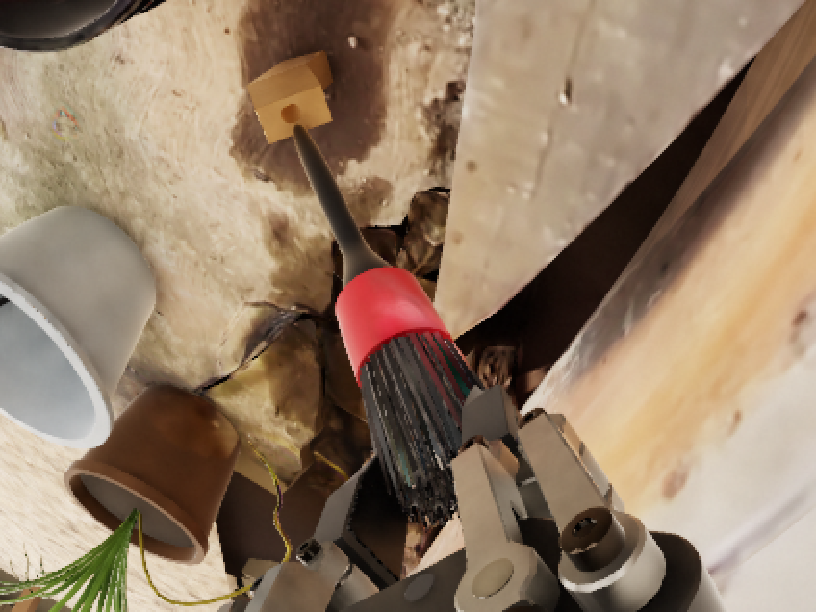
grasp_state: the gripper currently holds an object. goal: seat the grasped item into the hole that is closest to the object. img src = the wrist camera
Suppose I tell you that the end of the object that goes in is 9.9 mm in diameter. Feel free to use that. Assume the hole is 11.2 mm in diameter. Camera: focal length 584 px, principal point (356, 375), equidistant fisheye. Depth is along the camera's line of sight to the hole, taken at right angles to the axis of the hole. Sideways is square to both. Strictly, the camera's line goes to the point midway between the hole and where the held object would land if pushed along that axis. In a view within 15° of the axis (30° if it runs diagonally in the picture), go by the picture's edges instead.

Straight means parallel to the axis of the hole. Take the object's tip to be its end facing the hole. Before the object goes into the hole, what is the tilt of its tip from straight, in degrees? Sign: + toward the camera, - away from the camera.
+4°
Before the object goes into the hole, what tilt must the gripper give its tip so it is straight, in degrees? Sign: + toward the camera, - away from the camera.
-4°
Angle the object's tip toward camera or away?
away
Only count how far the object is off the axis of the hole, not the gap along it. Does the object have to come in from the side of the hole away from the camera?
Yes
